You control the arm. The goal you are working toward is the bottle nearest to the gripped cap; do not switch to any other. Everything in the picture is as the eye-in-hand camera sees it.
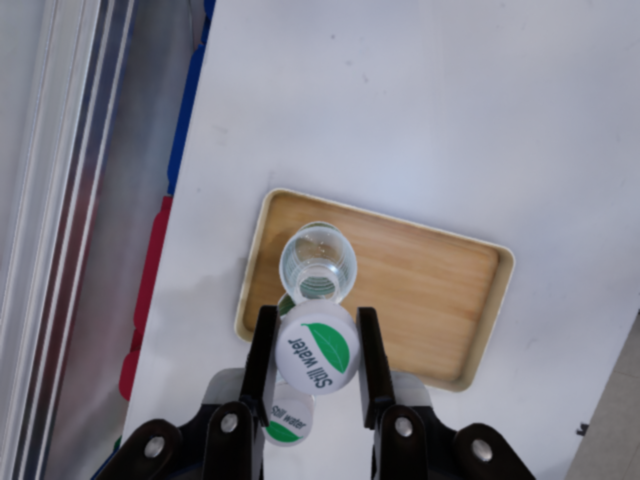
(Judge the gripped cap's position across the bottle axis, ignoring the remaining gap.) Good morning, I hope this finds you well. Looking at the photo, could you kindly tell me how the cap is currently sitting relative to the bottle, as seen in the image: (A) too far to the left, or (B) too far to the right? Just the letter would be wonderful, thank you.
B

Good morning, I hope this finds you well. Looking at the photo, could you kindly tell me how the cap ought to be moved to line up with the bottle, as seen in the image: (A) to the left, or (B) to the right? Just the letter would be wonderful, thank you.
A

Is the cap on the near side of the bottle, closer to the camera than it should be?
No

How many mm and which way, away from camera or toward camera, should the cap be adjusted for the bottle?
5.9 mm toward the camera.
